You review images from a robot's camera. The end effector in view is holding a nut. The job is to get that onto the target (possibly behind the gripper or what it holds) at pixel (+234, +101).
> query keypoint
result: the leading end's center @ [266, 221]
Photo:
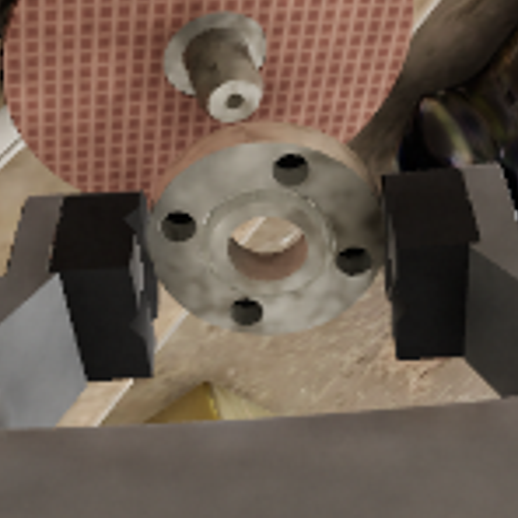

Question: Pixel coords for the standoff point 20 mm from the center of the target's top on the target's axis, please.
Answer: [274, 198]
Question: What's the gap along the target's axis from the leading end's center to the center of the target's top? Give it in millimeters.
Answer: 21.7 mm
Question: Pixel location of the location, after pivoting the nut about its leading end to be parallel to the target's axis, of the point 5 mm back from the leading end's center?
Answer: [278, 249]
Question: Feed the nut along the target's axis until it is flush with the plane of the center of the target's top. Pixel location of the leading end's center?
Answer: [224, 115]
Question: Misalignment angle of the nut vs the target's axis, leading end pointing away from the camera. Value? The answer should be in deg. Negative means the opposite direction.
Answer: 15
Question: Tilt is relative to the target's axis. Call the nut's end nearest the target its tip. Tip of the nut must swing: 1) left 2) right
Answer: 1
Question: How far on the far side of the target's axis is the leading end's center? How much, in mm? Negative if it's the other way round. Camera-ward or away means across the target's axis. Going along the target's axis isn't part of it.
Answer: 1.7
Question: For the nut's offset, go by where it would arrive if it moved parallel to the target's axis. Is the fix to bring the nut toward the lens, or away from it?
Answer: Toward the lens, 1.7 mm.
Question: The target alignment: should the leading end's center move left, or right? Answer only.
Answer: Right
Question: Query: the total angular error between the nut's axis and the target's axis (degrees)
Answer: 19 deg
